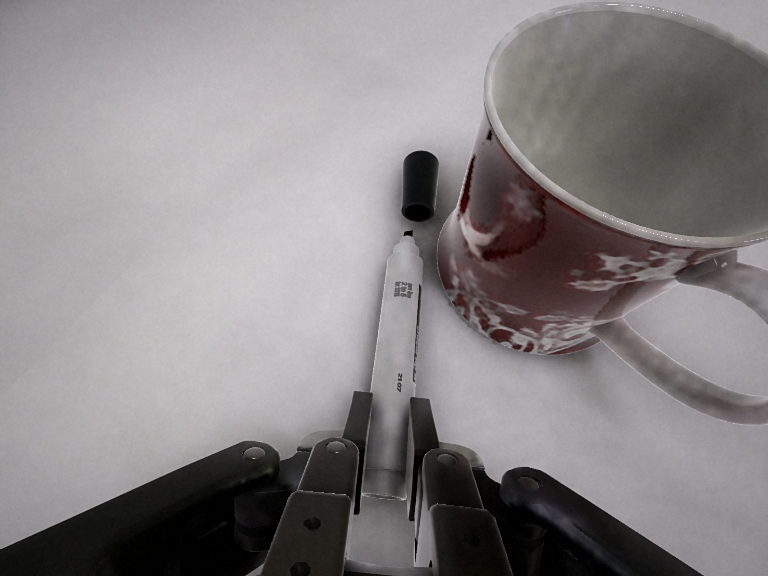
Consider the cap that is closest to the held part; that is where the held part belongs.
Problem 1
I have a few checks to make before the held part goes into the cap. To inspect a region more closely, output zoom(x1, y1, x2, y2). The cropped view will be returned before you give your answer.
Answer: zoom(360, 180, 480, 300)
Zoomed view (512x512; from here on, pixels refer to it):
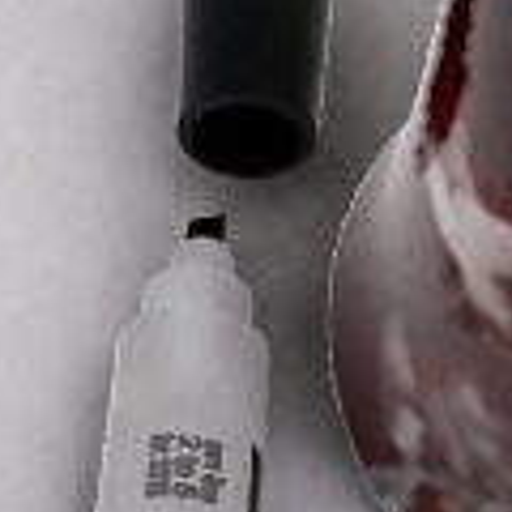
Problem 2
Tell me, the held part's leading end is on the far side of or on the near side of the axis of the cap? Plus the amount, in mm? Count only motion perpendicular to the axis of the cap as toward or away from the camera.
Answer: 1.6 mm to the far side
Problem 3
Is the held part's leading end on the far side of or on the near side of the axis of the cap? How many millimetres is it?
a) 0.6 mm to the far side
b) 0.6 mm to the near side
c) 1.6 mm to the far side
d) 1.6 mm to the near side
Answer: c
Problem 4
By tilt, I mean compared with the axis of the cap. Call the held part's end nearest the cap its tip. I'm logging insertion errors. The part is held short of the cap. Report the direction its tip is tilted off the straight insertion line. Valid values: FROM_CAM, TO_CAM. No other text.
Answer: FROM_CAM
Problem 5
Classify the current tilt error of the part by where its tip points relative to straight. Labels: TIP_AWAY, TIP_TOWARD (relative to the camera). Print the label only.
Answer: TIP_AWAY
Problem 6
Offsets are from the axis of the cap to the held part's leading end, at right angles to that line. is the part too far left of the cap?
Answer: yes
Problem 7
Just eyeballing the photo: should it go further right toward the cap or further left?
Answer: It should go further right.
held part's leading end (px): (210, 218)
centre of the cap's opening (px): (246, 138)
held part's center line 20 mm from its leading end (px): (197, 357)
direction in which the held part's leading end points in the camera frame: [0.11, -0.83, 0.54]
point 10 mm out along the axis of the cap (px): (240, 210)
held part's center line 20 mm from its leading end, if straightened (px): (196, 370)
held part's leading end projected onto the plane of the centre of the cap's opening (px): (217, 145)
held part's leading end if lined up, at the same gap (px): (240, 212)
